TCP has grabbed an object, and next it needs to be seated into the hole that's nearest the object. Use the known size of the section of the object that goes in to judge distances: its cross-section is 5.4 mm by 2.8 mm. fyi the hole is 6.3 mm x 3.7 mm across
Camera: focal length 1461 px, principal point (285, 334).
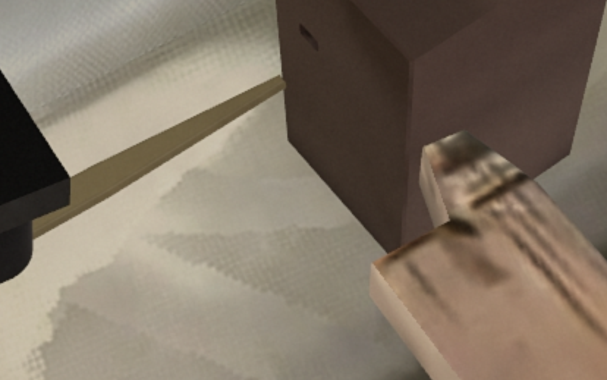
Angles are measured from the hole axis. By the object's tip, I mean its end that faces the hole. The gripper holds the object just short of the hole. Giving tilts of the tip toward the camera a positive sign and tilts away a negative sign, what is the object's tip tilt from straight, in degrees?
+2°
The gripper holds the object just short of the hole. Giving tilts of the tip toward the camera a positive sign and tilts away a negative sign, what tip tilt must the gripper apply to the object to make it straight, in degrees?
-2°
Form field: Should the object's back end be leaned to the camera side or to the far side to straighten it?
The back end should be leaned 2° to the camera side.
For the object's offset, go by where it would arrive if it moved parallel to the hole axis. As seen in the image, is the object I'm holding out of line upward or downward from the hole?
downward
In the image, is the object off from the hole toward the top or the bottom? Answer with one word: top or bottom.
bottom
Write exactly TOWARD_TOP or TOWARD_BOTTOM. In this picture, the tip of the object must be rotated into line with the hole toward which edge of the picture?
TOWARD_TOP
